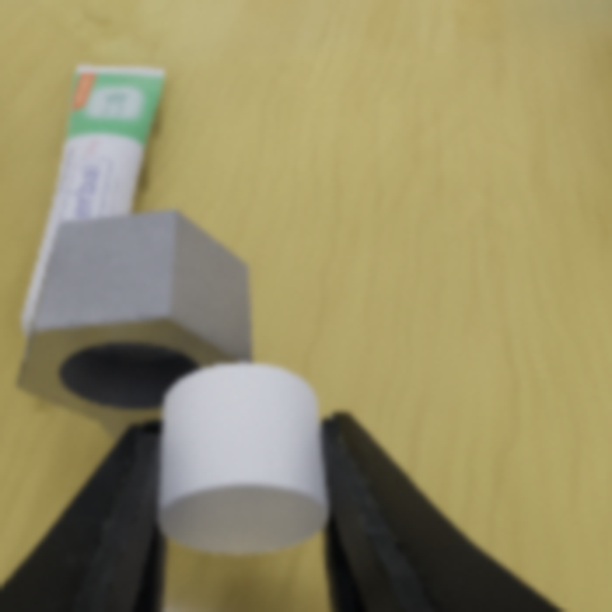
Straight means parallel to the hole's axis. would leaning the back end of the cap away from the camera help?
yes
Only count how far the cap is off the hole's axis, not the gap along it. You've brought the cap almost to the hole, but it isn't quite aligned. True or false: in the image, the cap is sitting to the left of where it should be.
False
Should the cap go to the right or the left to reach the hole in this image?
The left
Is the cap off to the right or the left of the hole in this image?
The right
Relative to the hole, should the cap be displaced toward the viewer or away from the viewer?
Away from the viewer
